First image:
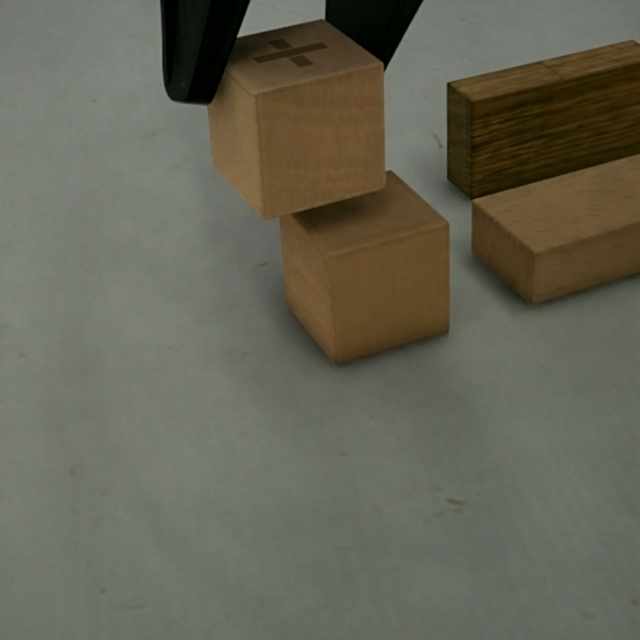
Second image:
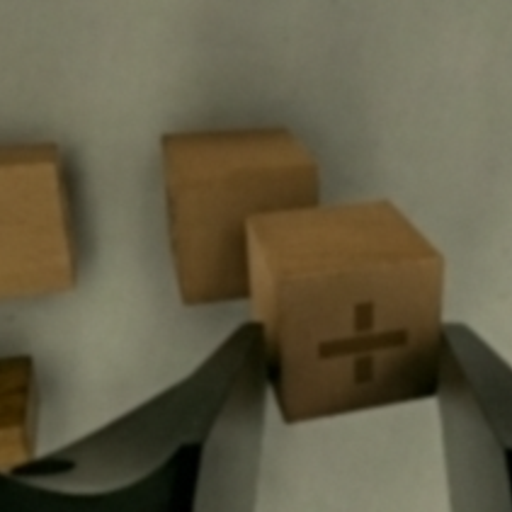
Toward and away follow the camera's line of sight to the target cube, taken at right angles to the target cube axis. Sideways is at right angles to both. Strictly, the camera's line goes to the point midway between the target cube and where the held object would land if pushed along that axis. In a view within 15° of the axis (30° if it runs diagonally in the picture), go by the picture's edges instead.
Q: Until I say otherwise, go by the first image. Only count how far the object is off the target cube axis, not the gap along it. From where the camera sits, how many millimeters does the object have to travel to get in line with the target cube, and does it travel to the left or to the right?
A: 14 mm, to the right

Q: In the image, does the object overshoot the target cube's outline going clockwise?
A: No.

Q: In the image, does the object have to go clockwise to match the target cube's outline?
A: Yes.

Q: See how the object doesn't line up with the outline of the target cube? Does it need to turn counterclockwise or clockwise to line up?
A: clockwise
